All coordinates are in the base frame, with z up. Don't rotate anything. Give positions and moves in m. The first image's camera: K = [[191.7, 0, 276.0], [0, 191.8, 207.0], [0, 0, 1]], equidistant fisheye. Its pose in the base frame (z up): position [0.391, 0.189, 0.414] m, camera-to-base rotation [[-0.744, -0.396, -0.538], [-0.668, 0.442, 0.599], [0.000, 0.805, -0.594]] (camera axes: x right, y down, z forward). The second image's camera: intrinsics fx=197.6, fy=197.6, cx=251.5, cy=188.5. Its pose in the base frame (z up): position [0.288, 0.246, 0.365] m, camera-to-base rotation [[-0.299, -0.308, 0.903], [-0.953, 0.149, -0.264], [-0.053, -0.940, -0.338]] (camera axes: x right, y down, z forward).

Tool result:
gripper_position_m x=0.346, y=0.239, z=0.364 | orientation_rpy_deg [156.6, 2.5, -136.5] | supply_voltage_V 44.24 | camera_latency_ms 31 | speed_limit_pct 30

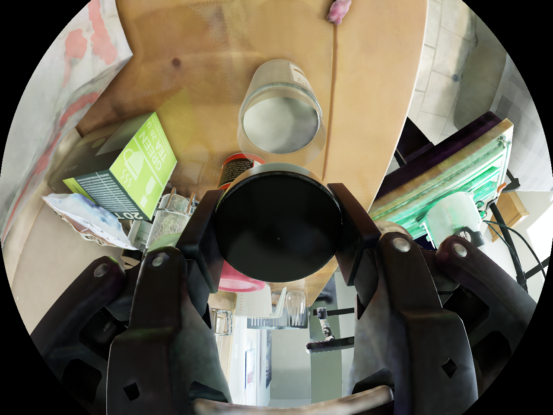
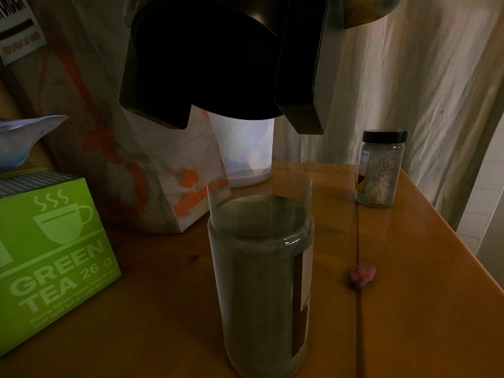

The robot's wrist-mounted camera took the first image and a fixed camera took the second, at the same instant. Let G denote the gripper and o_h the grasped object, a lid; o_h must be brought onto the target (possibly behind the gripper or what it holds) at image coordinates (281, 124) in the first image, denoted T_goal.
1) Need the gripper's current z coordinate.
0.364 m
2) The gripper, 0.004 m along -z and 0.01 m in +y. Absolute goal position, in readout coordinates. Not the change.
x=0.346, y=0.249, z=0.360
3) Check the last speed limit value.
30%
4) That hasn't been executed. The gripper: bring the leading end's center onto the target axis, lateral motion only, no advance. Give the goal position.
x=0.355, y=0.227, z=0.364
